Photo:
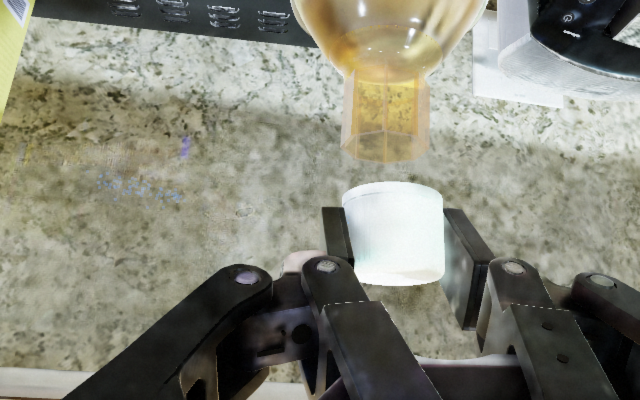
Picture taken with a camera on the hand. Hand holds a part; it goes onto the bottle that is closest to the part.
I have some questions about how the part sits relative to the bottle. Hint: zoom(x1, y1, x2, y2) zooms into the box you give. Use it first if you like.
zoom(240, 90, 490, 340)
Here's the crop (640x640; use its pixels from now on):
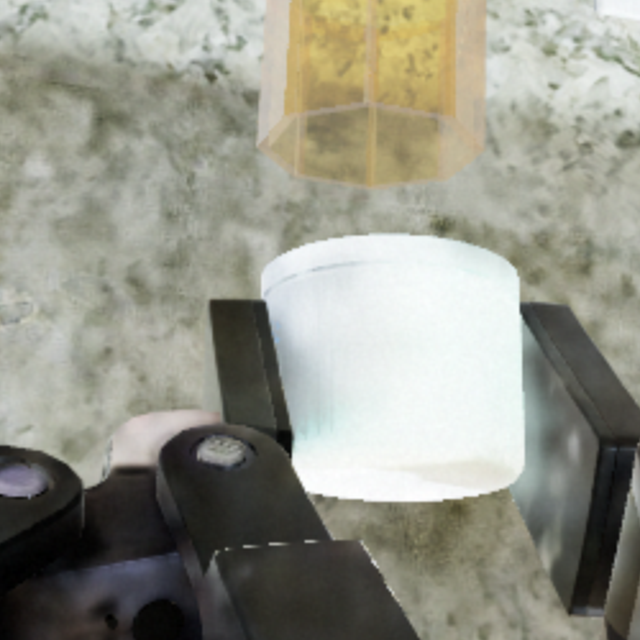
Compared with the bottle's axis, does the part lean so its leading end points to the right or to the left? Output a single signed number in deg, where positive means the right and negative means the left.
-1
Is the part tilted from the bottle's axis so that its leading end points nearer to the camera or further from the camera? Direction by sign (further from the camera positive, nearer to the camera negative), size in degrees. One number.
4
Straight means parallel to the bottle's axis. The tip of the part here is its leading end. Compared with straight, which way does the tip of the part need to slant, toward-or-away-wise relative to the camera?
Toward the camera
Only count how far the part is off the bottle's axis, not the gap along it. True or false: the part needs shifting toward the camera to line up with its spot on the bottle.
True
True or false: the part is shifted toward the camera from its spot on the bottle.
False
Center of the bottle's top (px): (369,150)
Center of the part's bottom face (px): (387,281)
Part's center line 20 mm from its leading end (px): (386,437)
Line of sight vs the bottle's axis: 67°
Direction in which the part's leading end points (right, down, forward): [0.06, -0.93, 0.36]
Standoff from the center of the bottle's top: 12.6 mm
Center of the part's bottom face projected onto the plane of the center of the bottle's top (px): (389,187)
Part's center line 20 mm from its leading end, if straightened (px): (384,440)
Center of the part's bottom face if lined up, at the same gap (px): (366,250)
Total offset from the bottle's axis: 12.3 mm
